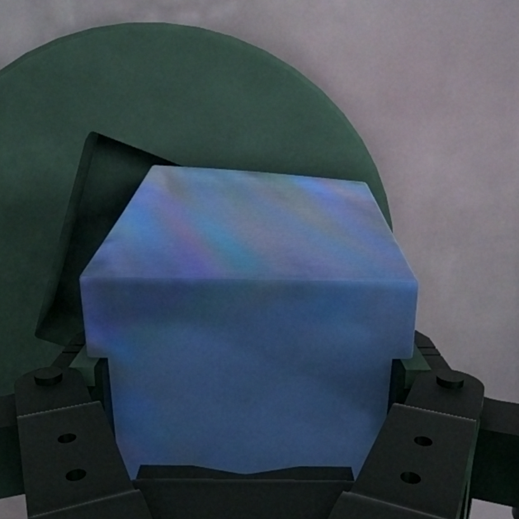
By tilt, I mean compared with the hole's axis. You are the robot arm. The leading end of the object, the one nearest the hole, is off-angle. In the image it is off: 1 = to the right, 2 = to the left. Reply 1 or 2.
1

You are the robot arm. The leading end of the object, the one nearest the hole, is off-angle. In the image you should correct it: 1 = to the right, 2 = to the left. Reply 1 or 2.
2

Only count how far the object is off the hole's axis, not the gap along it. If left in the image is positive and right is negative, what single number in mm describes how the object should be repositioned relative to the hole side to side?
+32 mm

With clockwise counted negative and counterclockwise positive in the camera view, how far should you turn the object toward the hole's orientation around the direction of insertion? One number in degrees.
-19°

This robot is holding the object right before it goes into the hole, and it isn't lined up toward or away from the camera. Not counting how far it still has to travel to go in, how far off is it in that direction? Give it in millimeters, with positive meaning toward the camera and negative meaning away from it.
+2 mm

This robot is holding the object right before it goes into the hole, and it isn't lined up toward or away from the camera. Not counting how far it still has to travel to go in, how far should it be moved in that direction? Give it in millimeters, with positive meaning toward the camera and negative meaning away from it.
-2 mm
